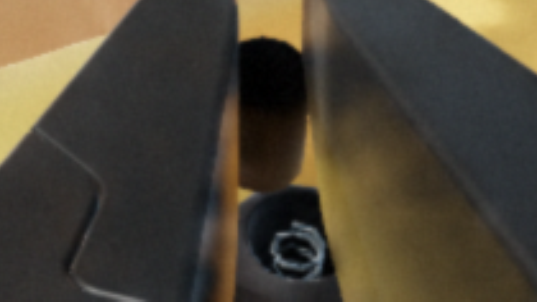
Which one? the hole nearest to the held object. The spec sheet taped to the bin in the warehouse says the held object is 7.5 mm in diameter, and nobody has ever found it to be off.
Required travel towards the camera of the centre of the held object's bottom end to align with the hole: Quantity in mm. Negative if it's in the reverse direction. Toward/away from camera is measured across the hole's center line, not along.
+2
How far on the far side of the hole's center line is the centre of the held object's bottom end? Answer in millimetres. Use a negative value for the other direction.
+2
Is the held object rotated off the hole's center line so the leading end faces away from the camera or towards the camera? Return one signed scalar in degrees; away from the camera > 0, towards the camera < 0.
+9
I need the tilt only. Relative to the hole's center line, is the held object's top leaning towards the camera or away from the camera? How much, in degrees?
9° towards
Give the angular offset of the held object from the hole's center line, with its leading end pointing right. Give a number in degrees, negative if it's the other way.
-1
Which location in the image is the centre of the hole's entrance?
[299, 234]
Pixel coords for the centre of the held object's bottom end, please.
[259, 156]
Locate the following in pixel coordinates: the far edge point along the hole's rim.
[300, 193]
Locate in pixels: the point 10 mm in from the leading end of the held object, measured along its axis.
[264, 90]
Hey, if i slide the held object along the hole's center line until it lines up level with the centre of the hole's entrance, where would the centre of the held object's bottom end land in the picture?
[257, 216]
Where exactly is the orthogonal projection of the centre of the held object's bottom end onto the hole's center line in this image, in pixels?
[303, 175]
